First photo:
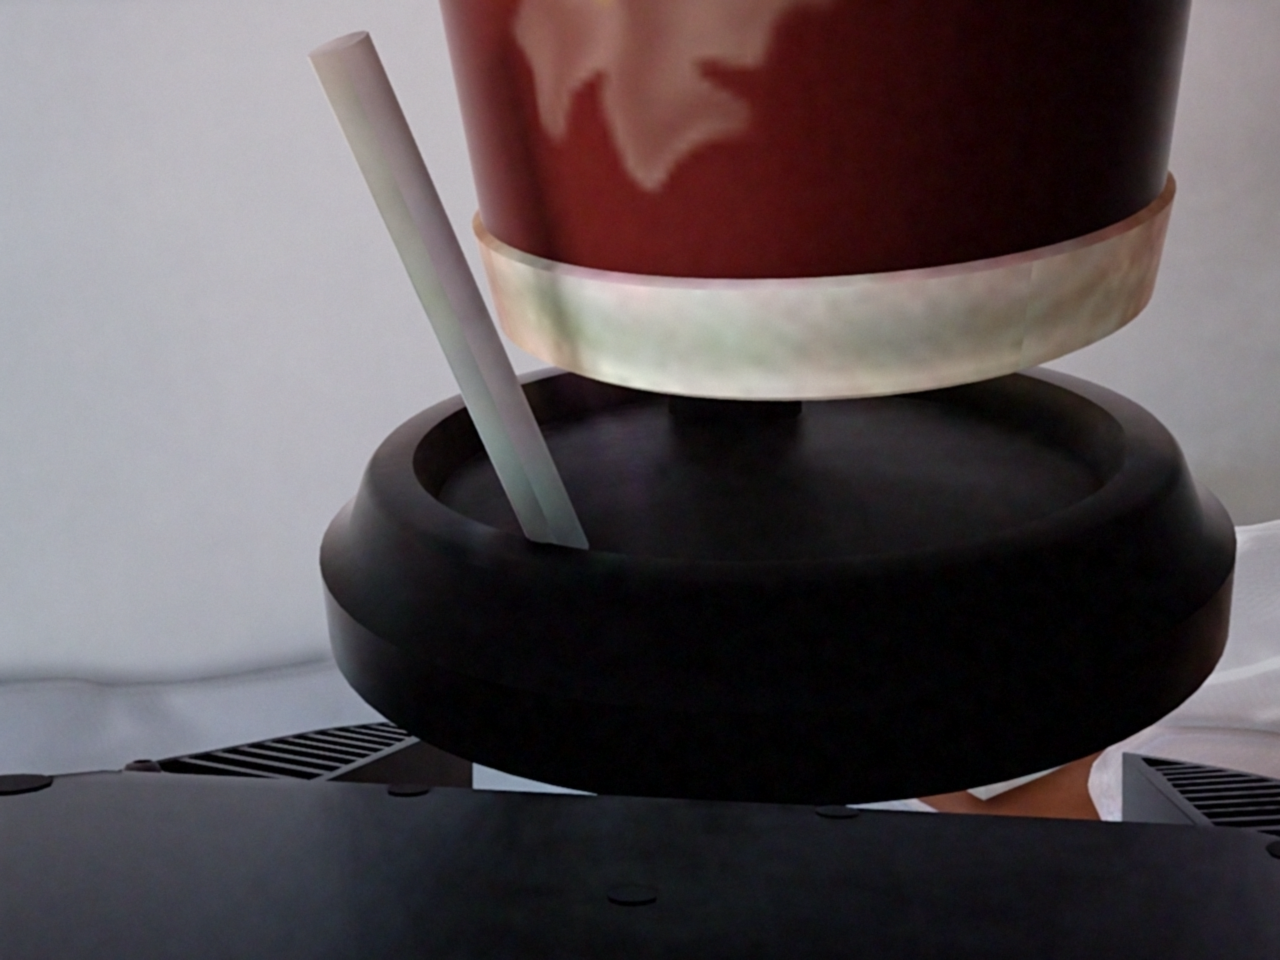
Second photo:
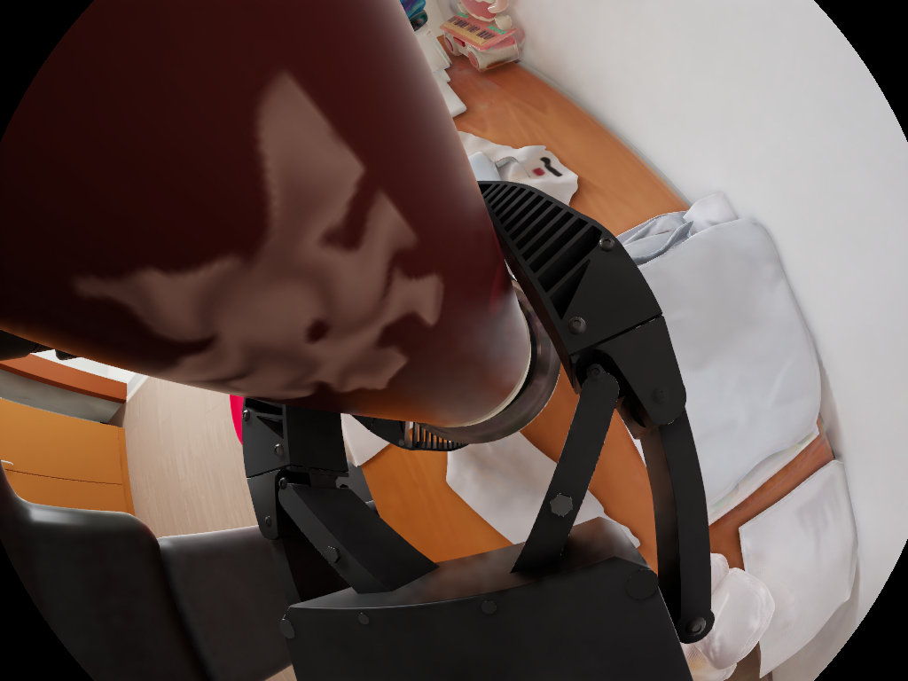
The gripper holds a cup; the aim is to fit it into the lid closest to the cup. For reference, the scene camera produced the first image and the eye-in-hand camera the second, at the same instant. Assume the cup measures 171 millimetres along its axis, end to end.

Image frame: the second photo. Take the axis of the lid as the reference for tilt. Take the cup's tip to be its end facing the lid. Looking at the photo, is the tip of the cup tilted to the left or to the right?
To the right.

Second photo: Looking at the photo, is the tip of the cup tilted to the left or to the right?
To the right.

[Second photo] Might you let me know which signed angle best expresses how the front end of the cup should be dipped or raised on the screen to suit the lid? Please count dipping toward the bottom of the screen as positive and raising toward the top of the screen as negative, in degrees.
-3°

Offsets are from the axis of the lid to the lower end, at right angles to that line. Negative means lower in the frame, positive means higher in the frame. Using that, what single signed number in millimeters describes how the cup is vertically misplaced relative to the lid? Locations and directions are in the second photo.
-6.0 mm
